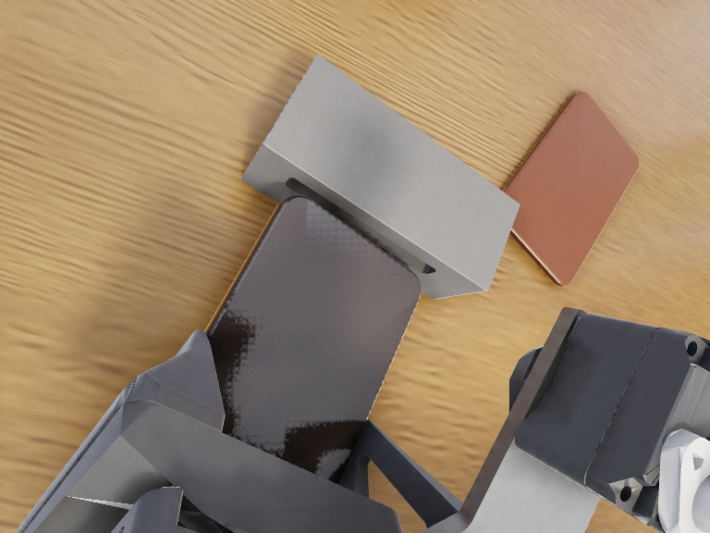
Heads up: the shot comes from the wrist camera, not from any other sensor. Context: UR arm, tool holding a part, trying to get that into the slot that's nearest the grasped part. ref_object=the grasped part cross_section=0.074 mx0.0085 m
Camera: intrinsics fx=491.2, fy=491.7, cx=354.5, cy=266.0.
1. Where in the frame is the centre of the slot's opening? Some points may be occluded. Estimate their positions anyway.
(362, 229)

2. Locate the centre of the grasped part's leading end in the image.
(360, 237)

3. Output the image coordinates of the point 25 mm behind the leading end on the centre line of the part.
(335, 289)

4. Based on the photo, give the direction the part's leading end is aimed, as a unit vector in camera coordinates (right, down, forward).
[0.42, -0.85, 0.31]

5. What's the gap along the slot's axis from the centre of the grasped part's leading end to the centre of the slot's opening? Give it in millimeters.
6.2 mm

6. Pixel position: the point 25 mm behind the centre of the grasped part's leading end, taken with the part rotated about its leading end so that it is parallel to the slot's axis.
(335, 289)

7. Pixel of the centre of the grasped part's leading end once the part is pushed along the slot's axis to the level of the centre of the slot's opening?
(366, 225)

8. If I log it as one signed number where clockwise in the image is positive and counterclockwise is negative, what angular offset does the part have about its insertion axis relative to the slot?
6°

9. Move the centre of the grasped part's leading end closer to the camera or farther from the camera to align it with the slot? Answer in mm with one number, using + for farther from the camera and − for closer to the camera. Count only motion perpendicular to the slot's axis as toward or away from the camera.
5.1

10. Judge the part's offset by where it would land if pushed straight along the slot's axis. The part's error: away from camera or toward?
Toward the camera.

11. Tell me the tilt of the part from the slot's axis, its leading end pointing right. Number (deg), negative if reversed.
1
